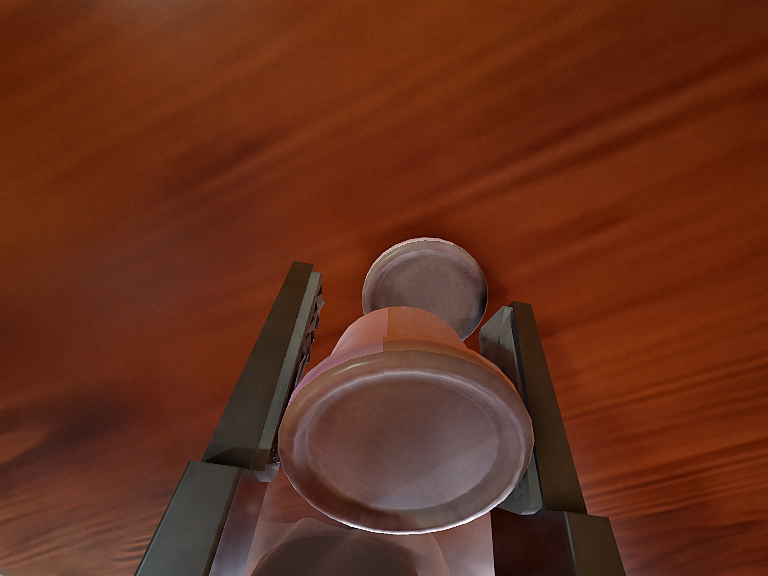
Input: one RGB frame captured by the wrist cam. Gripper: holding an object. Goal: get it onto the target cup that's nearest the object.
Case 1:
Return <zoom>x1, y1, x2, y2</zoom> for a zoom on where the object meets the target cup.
<zoom>200, 190, 510, 500</zoom>
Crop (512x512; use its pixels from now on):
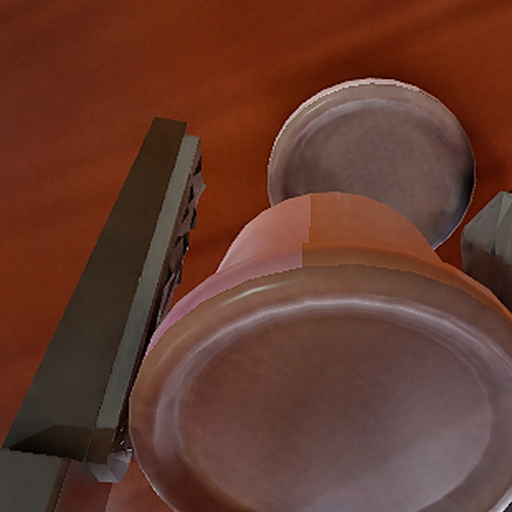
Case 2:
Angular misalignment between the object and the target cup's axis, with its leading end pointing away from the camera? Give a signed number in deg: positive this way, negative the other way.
0
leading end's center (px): [328, 282]
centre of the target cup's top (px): [371, 186]
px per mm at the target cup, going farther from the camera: 4.5
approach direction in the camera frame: [0.02, -0.40, 0.91]
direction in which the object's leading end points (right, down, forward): [0.01, -0.40, 0.92]
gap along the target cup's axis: 30.2 mm
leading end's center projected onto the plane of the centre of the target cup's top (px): [325, 187]
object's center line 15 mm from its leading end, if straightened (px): [331, 363]
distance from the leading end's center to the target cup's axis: 9.0 mm
